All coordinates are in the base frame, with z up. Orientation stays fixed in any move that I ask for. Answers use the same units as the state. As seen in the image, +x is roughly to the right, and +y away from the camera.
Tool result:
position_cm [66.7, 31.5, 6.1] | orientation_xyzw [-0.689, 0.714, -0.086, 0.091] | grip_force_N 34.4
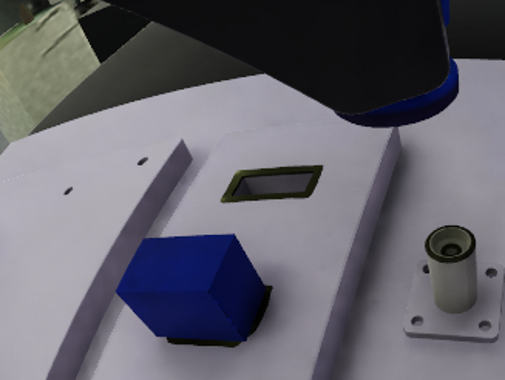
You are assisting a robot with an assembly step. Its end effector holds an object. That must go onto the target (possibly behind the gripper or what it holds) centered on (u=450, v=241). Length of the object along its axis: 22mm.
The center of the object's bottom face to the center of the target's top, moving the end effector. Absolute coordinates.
[67.1, 32.1, 2.9]
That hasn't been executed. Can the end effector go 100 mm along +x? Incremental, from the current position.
[10.0, 0.0, 0.0]
